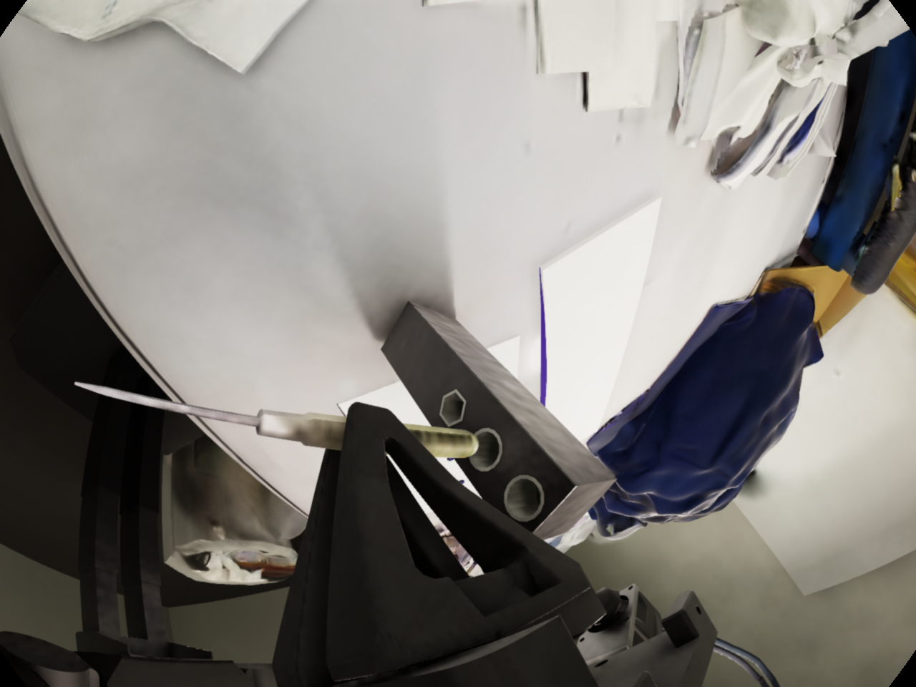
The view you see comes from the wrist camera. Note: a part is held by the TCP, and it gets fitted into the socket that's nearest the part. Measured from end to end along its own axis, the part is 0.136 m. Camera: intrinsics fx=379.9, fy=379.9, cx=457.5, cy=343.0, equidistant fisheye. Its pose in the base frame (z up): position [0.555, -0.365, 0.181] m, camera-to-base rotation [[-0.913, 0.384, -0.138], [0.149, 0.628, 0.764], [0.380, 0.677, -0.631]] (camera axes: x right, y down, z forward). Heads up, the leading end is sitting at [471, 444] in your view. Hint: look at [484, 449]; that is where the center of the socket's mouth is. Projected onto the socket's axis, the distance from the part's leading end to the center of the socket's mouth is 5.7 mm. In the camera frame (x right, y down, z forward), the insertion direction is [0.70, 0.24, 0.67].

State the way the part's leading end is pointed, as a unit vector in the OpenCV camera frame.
[0.66, 0.24, 0.71]

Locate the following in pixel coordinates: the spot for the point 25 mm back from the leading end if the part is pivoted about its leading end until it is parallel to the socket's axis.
[424, 440]

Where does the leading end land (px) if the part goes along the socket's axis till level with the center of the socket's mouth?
[481, 445]

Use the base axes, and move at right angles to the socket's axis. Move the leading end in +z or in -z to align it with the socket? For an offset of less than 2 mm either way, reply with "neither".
+z

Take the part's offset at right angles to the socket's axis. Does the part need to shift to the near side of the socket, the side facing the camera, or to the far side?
near

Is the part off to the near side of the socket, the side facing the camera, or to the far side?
far

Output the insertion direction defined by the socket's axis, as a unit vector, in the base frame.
[-0.64, 0.77, 0.00]

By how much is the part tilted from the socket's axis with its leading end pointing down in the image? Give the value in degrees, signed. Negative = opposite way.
0

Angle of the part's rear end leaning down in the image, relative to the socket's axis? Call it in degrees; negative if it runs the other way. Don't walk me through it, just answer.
0

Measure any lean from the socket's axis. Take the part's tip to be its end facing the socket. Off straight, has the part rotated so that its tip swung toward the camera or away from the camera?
Away from the camera

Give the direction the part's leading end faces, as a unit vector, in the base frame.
[-0.61, 0.79, -0.04]

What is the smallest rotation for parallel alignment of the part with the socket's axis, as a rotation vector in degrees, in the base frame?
[2, 1, 2]
